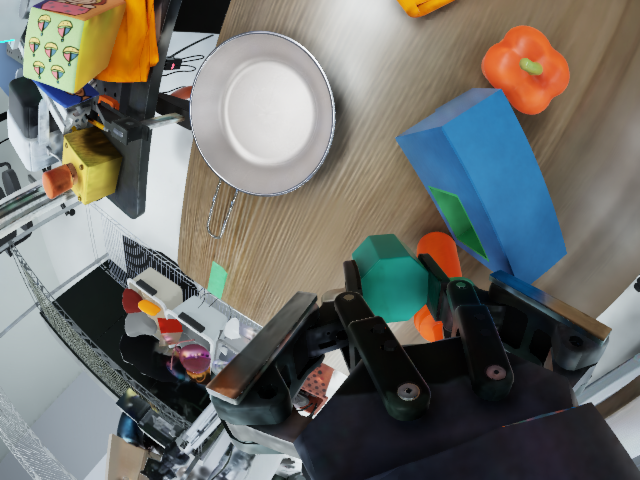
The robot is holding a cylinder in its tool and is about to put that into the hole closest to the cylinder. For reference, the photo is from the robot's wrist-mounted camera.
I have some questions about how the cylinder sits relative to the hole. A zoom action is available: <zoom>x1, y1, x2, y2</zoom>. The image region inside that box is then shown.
<zoom>280, 110, 530, 360</zoom>
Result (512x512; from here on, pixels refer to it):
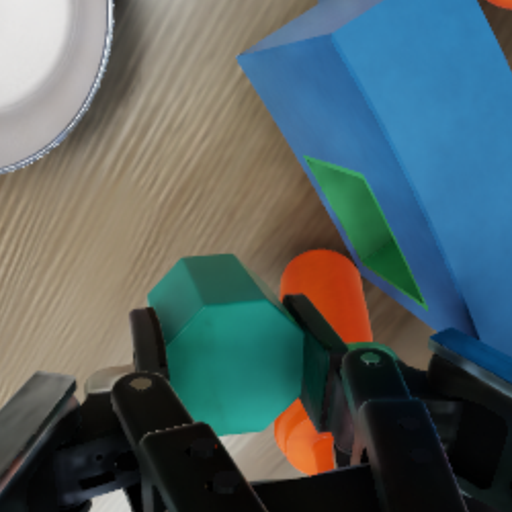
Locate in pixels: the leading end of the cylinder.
(267, 290)
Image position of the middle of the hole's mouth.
(363, 226)
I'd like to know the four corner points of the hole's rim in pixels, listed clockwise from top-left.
(306, 159), (363, 179), (424, 304), (362, 262)
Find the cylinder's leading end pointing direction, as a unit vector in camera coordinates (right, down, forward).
[0.64, -0.73, -0.24]
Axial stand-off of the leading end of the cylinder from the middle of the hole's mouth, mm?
32.8 mm
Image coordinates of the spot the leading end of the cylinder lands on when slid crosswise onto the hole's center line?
(267, 292)
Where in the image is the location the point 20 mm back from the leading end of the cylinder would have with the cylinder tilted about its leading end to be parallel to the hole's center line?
(206, 331)
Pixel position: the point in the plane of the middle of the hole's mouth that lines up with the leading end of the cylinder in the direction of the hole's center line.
(364, 224)
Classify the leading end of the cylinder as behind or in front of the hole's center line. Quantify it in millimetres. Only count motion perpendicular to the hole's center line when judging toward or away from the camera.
Hard to tell from this view: somewhere between 11.0 mm in front and 0.0 mm. A closer look or another angle would help.
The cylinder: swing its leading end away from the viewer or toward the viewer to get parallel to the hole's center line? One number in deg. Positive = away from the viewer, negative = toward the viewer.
7.2
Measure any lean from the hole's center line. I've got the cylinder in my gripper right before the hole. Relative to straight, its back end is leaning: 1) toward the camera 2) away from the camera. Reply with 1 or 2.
2
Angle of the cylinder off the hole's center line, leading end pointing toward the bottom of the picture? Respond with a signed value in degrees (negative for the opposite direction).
-13.2
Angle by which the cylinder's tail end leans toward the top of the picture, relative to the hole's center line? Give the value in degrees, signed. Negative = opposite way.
-13.2
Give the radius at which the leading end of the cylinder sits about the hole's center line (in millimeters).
2.8
